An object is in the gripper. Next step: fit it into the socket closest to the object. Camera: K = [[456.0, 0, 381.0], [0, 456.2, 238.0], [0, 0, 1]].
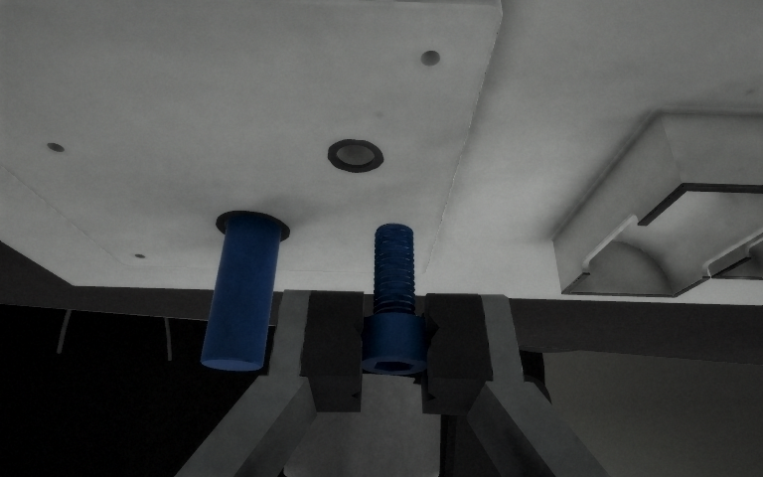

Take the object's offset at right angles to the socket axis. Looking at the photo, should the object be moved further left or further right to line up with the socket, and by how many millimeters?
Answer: Further left, 9.1 mm
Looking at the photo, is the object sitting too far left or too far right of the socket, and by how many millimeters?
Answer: Too far right, 9.1 mm
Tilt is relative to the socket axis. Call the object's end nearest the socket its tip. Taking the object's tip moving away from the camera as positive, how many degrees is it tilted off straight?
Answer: 4°
